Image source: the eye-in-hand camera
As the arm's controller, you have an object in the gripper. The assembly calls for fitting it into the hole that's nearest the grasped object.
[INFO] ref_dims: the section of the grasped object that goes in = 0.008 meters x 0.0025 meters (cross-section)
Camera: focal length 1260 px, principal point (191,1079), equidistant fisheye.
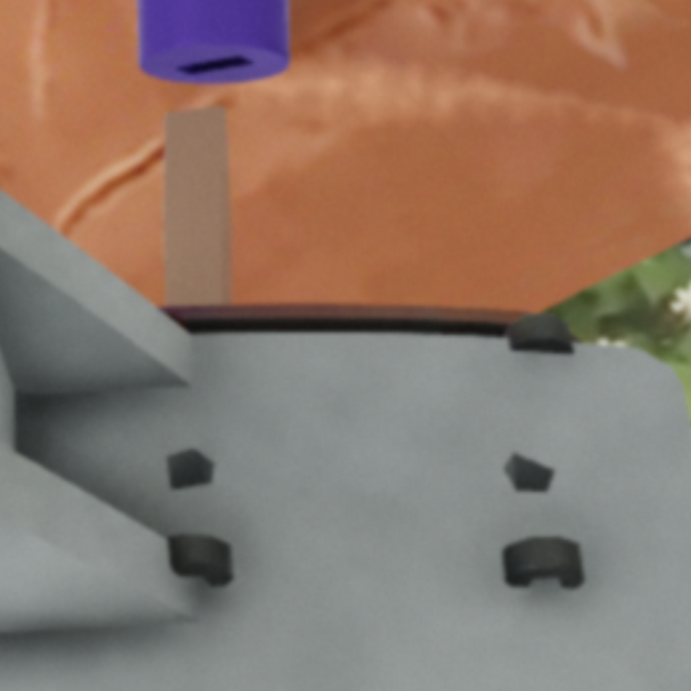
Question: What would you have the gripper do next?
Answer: Roll the object 4° anticlockwise, as seen from its rear end. Move the object 2.4 mm to the right and 3.9 mm away from the viewer. Then slide it straight in.
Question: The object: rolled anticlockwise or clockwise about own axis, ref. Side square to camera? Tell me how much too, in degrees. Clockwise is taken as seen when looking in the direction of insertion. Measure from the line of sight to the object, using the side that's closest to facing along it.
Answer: 29° anticlockwise
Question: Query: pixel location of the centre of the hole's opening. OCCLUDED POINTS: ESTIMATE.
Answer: (214,65)
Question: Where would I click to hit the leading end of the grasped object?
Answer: (195,109)
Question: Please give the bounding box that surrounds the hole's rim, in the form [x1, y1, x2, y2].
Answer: [173, 56, 256, 74]
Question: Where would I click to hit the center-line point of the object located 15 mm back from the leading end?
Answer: (197,225)
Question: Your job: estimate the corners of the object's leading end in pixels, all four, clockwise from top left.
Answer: (163,113), (223,104), (227,106), (167,115)
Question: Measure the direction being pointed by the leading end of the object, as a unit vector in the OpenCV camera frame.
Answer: [-0.02, -0.88, -0.48]
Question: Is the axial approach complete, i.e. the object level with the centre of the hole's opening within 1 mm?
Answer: No
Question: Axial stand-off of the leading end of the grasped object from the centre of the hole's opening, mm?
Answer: 7.1 mm
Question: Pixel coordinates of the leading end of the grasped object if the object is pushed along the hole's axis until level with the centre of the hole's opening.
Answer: (193,57)
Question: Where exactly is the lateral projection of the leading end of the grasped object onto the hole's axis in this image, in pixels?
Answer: (215,117)
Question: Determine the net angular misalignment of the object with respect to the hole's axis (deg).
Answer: 1
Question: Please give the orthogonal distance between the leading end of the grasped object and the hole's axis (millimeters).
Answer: 4.5
